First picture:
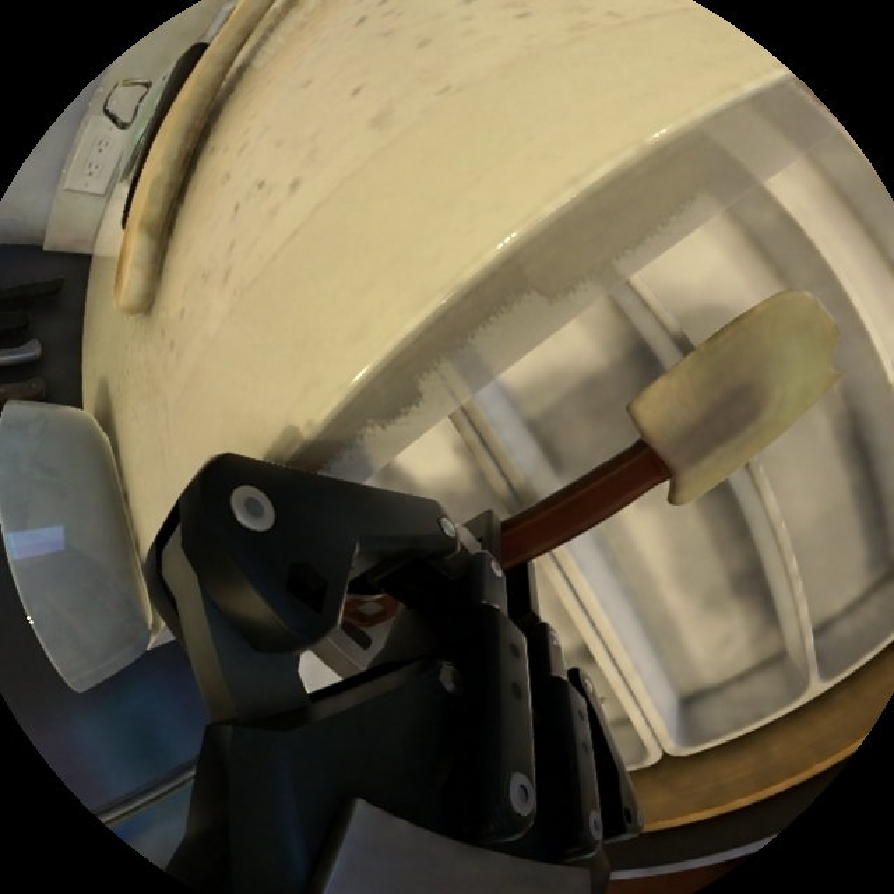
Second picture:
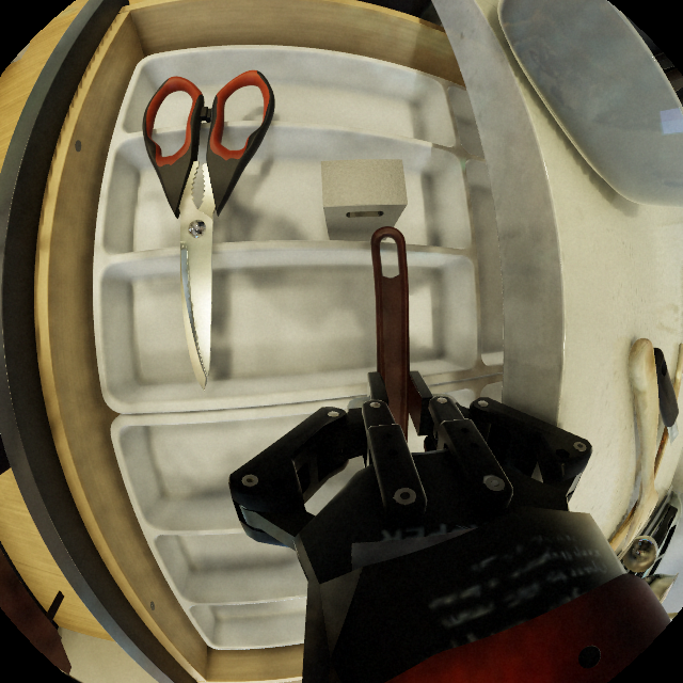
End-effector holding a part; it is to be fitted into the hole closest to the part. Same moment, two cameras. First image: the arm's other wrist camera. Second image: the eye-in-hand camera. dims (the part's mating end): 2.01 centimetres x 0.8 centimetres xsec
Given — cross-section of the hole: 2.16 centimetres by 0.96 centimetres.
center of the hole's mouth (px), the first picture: [356, 634]
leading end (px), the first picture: [349, 616]
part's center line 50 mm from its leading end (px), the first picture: [412, 590]
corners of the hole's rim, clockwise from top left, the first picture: [347, 615], [373, 640], [366, 652], [339, 626]
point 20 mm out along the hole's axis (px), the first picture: [378, 627]
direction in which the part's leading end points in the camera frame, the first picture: [-0.72, 0.54, 0.43]
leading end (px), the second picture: [386, 226]
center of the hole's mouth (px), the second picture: [364, 214]
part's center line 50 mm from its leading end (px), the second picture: [391, 313]
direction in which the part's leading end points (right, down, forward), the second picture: [-0.05, -0.99, -0.10]
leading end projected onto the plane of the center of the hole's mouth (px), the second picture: [385, 213]
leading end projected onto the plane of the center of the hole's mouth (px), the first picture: [342, 619]

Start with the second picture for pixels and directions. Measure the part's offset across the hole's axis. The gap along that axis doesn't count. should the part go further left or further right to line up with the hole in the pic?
further left

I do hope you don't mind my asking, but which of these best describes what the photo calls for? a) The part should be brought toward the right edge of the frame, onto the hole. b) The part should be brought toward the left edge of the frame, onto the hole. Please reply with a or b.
b

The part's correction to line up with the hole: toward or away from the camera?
Toward

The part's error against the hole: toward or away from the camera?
Away

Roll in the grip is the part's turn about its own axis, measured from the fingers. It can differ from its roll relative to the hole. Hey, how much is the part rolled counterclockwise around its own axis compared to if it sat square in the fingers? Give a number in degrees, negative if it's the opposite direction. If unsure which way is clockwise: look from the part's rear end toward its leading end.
8

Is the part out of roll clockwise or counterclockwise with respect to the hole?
counterclockwise

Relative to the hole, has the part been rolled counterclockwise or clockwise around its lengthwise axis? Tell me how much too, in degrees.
counterclockwise, 8°

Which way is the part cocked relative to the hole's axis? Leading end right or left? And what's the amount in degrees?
0°

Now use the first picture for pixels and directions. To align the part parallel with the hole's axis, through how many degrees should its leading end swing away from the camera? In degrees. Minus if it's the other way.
1
